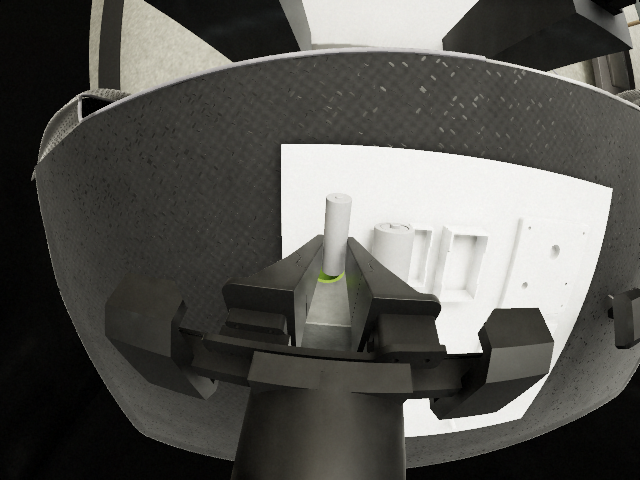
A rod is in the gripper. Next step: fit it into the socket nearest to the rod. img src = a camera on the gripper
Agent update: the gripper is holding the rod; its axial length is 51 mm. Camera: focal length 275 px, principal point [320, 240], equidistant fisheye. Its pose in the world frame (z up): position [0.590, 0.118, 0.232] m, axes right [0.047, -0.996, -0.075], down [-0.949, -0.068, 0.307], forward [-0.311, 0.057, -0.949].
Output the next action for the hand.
Swing the rod's tail end 5 deg closer to the camera, pivoting on its leading end. Shift the rod 4.0 mm left and 10.1 mm farther from the camera. Then guide it straight in.
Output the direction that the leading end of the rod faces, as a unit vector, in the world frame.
[-0.97, 0.02, -0.23]
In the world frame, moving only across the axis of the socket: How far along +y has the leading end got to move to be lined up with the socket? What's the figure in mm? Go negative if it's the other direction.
4.2
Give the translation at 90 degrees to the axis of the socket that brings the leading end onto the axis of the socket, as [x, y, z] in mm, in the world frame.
[3.2, 4.2, -9.5]
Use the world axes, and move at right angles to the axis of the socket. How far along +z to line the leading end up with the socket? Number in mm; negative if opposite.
-9.5
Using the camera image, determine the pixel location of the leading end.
[332, 269]
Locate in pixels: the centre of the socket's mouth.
[326, 270]
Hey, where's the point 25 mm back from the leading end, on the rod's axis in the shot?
[335, 236]
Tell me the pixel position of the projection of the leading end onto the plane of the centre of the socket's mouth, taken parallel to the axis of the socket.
[332, 280]
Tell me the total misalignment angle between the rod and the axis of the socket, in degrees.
5
